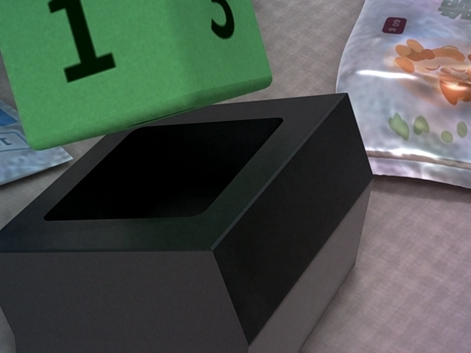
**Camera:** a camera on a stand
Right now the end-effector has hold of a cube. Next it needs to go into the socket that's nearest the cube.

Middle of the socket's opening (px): [164, 167]
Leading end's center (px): [156, 118]
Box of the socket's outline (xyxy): [34, 114, 291, 221]
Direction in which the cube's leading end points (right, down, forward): [0.27, 0.96, 0.04]
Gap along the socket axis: 19.7 mm
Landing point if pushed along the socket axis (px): [174, 164]
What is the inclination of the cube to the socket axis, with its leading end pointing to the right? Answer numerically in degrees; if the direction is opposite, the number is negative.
-5
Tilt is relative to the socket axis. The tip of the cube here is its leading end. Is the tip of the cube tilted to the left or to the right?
The tip is tilted to the left.
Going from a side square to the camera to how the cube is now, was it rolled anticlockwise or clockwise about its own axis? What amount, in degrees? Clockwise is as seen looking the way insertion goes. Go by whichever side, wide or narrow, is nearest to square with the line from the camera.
31° clockwise
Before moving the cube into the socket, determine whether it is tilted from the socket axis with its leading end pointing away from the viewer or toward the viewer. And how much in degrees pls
21° toward
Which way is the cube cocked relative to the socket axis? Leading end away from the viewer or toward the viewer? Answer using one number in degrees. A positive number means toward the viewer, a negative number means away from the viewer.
21
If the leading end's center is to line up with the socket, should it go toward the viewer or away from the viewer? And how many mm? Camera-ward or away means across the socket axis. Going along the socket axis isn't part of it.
0.9 mm away
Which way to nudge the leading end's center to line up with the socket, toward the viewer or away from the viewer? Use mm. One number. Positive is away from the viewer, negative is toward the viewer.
0.9
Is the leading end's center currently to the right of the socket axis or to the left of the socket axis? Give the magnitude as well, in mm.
3.6 mm right
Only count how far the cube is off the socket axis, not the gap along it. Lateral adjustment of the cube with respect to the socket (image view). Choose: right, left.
Left
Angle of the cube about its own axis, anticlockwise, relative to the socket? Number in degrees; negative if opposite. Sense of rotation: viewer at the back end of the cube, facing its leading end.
9
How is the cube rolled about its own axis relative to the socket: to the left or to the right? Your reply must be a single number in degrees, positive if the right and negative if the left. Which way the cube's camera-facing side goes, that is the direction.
9
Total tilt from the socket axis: 22°
